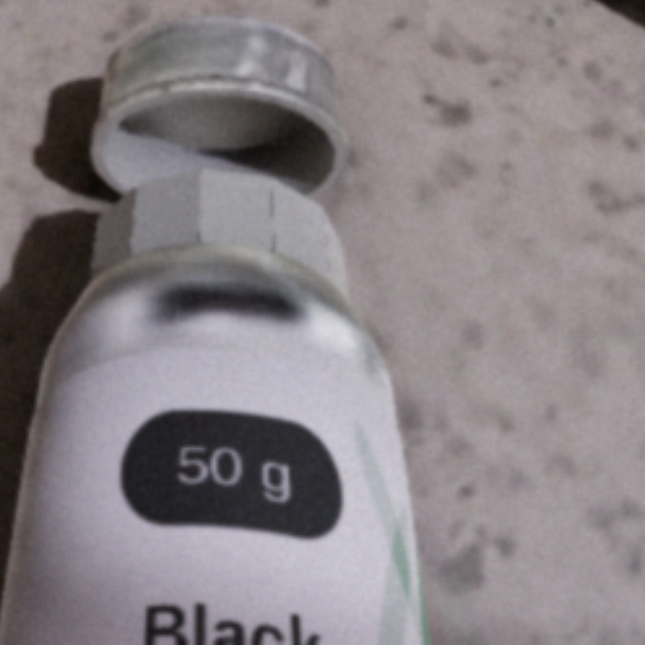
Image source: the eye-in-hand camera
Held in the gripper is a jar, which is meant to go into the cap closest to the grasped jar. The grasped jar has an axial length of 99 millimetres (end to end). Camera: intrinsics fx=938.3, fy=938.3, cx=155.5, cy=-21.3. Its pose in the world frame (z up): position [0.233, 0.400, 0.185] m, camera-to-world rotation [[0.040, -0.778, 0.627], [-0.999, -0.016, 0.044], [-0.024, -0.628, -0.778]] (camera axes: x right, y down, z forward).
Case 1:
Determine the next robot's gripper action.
Tilt the jar's tail end 12 degrees to the far side, pivoting on its leading end. Move the jar 5.1 mm to the far side. Then guide it straight in.

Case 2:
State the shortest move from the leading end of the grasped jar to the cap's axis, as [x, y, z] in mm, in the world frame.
[-0.3, -0.5, -5.1]

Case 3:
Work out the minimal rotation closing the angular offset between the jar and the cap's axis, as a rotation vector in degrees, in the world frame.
[0, -12, 1]

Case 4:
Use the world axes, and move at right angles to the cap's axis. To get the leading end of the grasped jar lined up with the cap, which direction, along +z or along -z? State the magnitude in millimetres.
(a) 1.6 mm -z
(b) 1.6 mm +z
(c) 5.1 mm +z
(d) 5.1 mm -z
d

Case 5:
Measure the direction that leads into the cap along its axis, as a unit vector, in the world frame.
[1.00, 0.00, -0.05]
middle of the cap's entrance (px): (217, 158)
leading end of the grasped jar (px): (215, 254)
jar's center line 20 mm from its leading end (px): (215, 380)
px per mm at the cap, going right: 6.1
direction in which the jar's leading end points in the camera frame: [0.05, -0.59, 0.80]
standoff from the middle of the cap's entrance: 19.2 mm
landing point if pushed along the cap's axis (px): (215, 142)
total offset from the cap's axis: 5.1 mm
